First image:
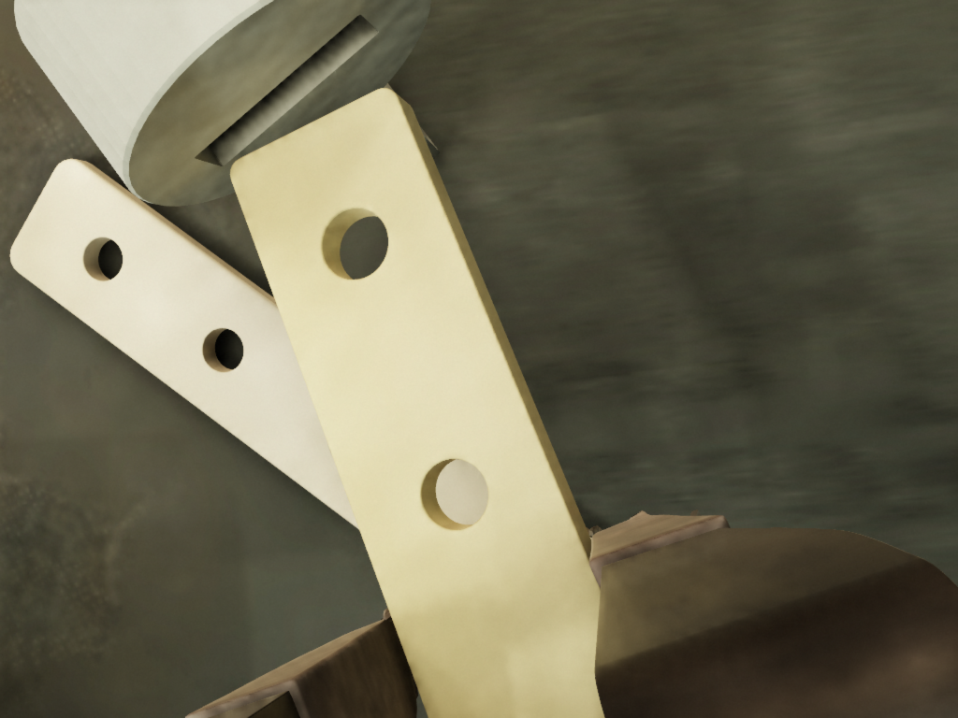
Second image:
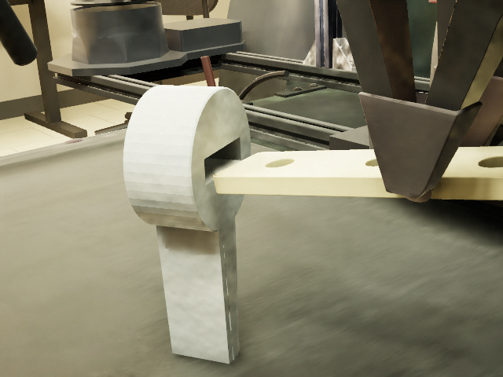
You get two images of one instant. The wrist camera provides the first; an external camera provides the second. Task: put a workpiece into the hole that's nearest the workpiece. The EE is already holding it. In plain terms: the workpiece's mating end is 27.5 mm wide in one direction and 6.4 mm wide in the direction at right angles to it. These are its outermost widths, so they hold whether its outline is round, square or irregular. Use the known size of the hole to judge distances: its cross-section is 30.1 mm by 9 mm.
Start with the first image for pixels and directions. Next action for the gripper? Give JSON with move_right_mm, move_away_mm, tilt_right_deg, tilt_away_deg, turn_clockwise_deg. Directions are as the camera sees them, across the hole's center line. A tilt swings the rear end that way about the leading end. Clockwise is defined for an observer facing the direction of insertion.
{"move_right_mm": -0.1, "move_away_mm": -4.0, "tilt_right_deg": 15, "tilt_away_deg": 6, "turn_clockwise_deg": 2}

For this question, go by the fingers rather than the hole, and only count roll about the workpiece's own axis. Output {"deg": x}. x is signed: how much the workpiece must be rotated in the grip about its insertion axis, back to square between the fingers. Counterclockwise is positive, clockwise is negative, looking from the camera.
{"deg": -2.8}
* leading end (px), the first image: (314, 129)
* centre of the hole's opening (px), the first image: (287, 94)
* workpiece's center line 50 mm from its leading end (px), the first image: (438, 455)
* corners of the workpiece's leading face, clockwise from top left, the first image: (225, 164), (386, 79), (402, 93), (248, 175)
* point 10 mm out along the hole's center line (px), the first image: (329, 150)
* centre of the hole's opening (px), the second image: (223, 159)
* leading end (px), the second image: (235, 172)
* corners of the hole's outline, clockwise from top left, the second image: (203, 159), (239, 136), (241, 160), (205, 185)
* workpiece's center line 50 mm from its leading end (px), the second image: (363, 172)
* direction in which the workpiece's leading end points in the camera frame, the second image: [-0.79, -0.01, 0.61]
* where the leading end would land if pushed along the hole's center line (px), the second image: (223, 171)
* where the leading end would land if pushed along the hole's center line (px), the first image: (294, 103)
